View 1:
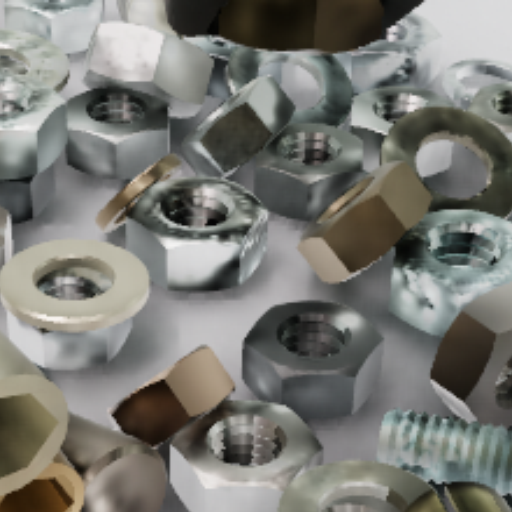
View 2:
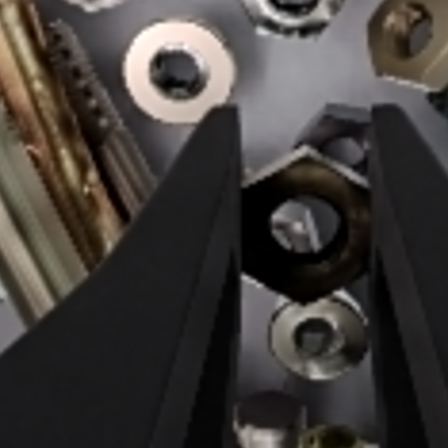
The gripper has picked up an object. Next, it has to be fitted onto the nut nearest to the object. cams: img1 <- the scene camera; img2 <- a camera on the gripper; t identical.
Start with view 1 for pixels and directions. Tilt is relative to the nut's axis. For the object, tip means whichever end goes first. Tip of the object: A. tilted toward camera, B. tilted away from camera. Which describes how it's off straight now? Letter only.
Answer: A
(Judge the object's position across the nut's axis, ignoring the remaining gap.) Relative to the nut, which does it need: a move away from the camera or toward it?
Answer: toward
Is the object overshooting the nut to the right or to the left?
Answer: left
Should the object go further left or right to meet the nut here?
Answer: right
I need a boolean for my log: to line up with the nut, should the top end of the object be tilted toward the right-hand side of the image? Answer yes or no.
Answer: no
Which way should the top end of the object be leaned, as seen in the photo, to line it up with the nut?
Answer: Left
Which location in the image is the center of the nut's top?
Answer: (314, 334)
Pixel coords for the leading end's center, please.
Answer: (287, 37)
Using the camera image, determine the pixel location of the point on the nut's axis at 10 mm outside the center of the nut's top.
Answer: (319, 250)
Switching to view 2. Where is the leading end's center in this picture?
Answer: (304, 218)
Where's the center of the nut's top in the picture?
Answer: (342, 161)
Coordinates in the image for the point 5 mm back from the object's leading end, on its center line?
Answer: (305, 228)
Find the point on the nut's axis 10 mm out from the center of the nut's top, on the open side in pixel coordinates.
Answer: (338, 190)
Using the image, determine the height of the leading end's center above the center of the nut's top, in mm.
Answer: 29.6 mm
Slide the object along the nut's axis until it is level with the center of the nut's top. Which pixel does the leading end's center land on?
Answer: (322, 125)
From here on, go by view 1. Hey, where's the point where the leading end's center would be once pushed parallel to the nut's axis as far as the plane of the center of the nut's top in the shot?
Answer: (275, 308)
